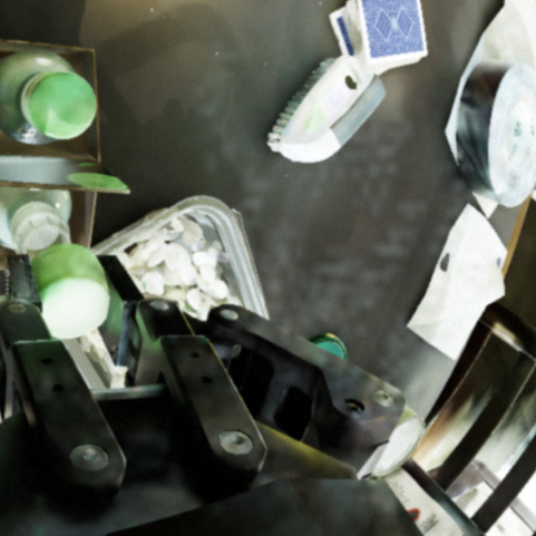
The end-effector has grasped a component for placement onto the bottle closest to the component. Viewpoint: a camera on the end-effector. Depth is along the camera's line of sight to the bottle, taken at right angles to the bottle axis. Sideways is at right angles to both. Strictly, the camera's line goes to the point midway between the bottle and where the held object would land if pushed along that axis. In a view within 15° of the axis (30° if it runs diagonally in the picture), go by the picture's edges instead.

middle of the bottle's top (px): [47, 249]
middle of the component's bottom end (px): [63, 275]
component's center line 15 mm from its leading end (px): [70, 304]
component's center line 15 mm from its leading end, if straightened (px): [72, 294]
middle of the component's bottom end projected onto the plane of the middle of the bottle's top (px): [46, 241]

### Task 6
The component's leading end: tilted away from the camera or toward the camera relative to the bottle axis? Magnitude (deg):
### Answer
toward, 12 degrees

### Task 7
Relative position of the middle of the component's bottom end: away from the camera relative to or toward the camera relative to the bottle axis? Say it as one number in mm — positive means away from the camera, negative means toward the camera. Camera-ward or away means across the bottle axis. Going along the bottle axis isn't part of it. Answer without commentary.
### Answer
-3.0

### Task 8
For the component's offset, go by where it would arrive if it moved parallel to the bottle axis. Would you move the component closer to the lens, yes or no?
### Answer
No

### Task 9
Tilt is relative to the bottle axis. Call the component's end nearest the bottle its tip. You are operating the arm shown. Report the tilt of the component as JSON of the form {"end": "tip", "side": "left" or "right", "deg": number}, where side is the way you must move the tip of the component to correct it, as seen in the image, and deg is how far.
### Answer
{"end": "tip", "side": "left", "deg": 7}

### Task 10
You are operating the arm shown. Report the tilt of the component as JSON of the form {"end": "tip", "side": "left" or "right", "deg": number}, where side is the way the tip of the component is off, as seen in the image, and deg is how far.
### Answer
{"end": "tip", "side": "right", "deg": 7}
